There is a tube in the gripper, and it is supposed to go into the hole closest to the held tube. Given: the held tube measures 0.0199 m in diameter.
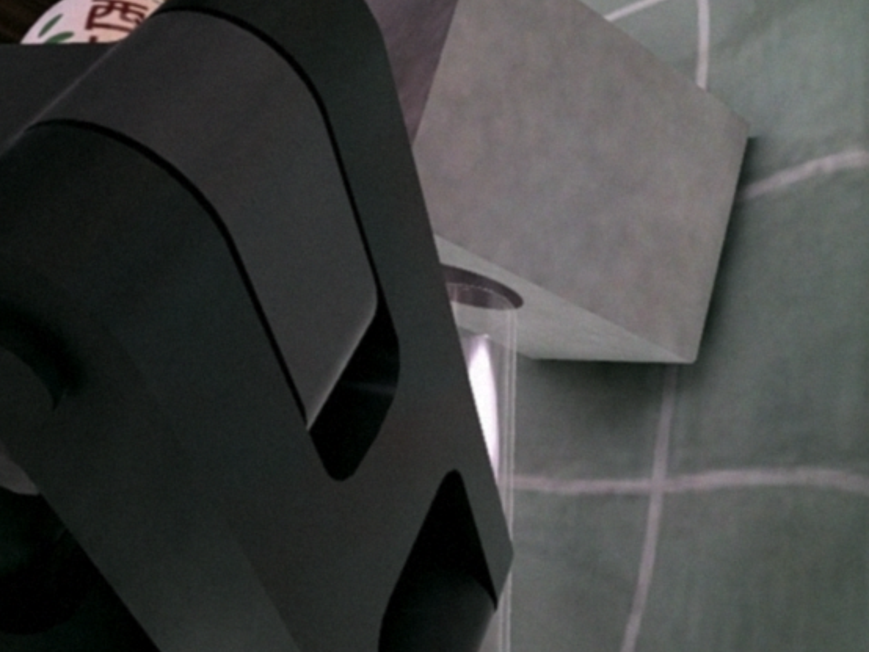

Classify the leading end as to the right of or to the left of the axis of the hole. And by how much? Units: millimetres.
0 mm
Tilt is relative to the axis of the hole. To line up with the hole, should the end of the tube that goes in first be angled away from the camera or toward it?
toward
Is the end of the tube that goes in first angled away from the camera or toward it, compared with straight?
away
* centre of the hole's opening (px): (456, 286)
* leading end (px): (450, 310)
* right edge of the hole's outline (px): (523, 304)
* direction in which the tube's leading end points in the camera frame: [0.08, -0.91, 0.41]
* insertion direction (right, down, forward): [0.29, -0.94, 0.20]
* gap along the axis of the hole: 4 mm
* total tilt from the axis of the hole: 16.9°
